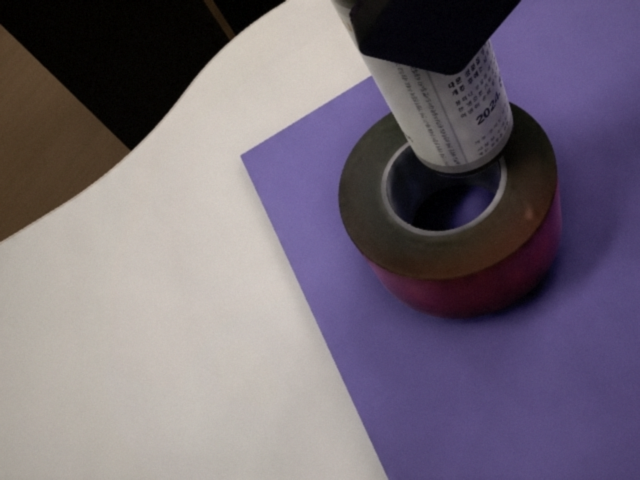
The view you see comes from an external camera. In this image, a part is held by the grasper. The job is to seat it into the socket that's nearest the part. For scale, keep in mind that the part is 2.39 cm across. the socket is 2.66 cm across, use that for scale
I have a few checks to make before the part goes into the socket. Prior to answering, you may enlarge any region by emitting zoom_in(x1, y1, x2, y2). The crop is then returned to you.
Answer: zoom_in(320, 0, 640, 320)
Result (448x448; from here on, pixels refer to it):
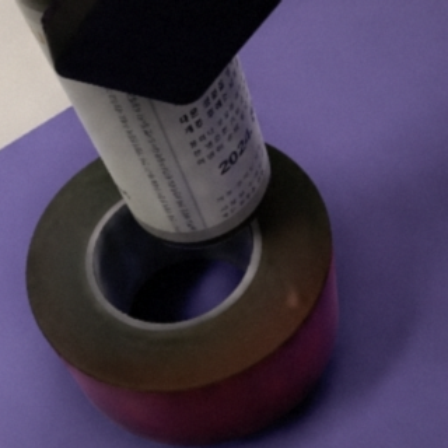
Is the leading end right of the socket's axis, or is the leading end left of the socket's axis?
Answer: right
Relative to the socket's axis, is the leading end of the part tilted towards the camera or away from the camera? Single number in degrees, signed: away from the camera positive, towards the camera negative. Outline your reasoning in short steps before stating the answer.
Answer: Leading end at (201,190)
20 mm back along its center line: (172,122)
If it were straight, that would be at (178,116)
The difference has a component of 3.2 px towards the camera
At about 5.03 px/mm, that's 3.2 / 5.03 = 0.6 mm
Its rear end leans asin(0.6 / 20) = 2° that way, so its leading end points away from the camera
=> 2
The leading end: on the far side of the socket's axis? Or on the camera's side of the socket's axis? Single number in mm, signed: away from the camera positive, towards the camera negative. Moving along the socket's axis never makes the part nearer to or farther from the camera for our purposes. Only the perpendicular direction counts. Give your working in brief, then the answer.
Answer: Leading end at (201,190), socket at (170,251)
Gap along the axis ≈ 1.8 mm
Pushed straight in, it lands at (203,196)
Its miss has a component of 40.3 px away from the camera
Scale that way ≈ 4.84 px/mm
Offset = 40.3 / 4.84 = 8.3 mm
=> 8.3
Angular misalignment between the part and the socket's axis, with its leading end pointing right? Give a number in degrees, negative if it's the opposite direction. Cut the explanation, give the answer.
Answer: 3
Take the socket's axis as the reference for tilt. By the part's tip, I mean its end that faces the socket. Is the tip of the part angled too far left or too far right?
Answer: Too far right
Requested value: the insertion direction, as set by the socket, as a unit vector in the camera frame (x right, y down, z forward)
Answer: [0.35, 0.44, 0.83]
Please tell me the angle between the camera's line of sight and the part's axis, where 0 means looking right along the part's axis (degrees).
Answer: 34
